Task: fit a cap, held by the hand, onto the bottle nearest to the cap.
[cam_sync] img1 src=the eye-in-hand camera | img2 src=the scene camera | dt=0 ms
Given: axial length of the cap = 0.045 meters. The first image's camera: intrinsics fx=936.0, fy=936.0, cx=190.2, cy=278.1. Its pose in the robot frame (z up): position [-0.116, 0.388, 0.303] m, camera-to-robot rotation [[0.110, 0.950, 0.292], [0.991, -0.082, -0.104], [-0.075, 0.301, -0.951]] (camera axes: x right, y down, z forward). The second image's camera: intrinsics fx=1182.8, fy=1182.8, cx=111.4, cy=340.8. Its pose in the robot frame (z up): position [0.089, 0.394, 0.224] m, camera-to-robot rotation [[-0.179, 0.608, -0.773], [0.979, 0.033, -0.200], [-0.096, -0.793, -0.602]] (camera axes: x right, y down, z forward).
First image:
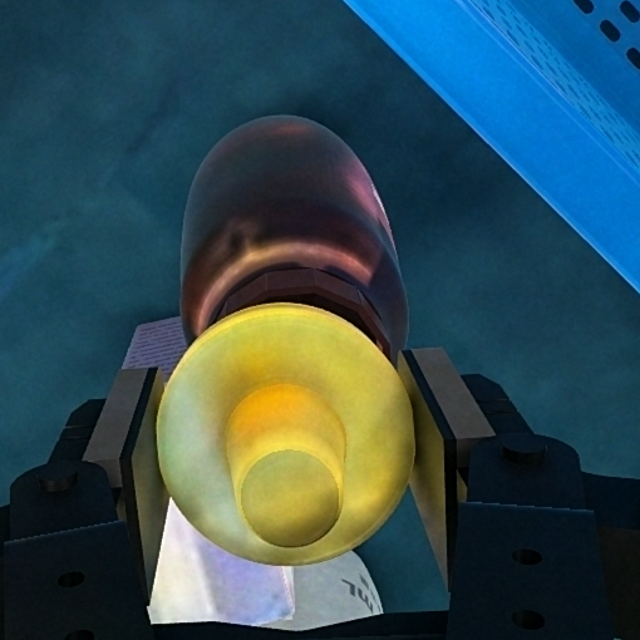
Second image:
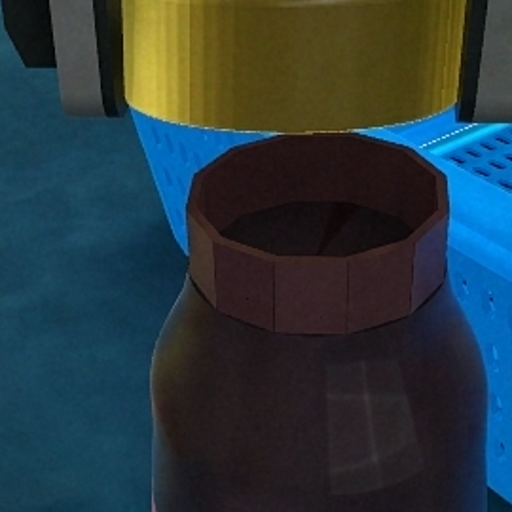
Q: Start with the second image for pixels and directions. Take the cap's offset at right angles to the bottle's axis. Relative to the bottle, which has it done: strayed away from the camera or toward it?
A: toward
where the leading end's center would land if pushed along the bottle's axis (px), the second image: (289, 199)
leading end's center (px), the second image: (288, 94)
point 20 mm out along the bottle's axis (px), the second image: (318, 47)
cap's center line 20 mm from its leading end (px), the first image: (285, 449)
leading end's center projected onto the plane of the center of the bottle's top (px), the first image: (281, 384)
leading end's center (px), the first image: (282, 420)
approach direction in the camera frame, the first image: [0.07, -0.30, 0.95]
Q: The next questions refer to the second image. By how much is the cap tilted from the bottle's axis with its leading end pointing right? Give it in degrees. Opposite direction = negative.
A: -2
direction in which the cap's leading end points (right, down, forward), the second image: [0.03, 0.92, 0.40]
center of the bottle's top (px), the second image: (316, 192)
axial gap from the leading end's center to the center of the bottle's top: 15 mm
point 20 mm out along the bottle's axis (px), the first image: (303, 422)
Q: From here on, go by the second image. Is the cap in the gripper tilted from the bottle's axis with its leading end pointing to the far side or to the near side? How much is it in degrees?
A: 14° to the near side
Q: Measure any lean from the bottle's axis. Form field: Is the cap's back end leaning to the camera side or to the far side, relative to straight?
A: The back end leans 14° to the far side.
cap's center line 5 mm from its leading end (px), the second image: (289, 53)
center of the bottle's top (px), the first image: (299, 374)
